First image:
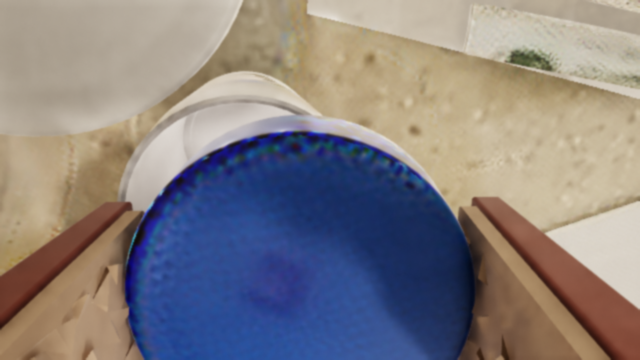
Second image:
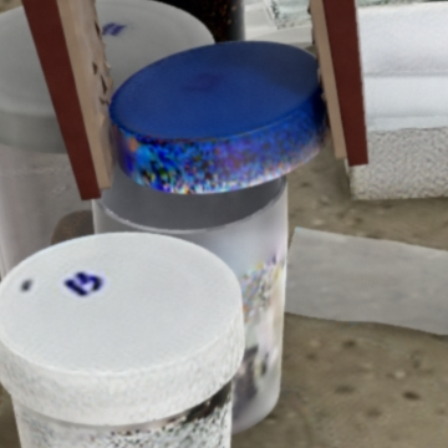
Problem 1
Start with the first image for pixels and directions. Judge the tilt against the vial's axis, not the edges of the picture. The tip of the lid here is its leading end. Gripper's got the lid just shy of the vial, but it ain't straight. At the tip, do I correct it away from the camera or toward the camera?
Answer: Toward
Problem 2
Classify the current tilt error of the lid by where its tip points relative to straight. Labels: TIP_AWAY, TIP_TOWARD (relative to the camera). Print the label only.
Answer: TIP_AWAY
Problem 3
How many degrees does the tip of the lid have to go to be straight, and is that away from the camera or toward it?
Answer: 2°, toward the camera
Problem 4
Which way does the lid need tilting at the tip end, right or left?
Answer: Left
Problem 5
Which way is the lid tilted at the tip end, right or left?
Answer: Right
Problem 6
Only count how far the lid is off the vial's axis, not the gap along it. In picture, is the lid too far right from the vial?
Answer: Yes
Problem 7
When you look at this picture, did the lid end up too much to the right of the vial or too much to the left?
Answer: right
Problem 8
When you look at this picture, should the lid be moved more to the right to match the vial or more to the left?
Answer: left
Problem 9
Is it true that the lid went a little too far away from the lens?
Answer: Yes
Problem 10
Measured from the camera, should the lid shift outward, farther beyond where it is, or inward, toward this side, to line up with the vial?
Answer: Inward
